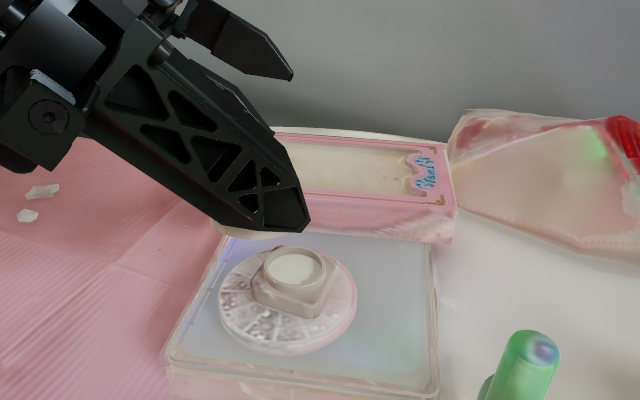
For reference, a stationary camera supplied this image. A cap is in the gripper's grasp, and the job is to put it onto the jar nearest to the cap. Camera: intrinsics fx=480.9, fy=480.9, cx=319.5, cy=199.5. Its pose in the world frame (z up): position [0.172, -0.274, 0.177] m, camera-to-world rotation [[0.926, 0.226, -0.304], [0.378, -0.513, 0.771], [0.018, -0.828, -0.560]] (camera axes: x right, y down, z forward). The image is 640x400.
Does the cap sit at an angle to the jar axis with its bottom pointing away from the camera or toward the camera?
toward

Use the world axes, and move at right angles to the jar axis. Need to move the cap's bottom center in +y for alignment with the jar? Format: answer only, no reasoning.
yes

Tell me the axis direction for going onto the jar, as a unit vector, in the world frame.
[0.00, 0.00, -1.00]

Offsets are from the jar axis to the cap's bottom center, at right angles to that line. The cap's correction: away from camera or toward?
Away from the camera.

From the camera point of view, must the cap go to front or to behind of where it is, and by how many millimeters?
To behind, 9.3 mm

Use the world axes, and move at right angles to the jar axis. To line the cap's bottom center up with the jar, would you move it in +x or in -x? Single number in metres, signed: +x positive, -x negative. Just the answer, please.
+0.0088

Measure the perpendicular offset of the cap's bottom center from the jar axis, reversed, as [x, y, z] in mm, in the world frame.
[8.8, 15.2, 0.0]

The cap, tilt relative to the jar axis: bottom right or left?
left

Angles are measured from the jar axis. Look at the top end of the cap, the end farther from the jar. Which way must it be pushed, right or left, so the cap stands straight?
Left

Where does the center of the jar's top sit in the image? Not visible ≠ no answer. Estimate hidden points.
[295, 264]

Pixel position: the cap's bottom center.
[253, 220]

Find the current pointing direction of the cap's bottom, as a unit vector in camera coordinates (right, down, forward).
[-0.07, 0.92, 0.38]

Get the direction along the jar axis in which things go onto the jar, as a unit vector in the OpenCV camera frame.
[-0.02, 0.83, 0.56]

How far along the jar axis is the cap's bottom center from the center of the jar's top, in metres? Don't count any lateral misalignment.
0.0305 m

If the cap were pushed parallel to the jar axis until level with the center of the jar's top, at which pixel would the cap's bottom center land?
[258, 283]
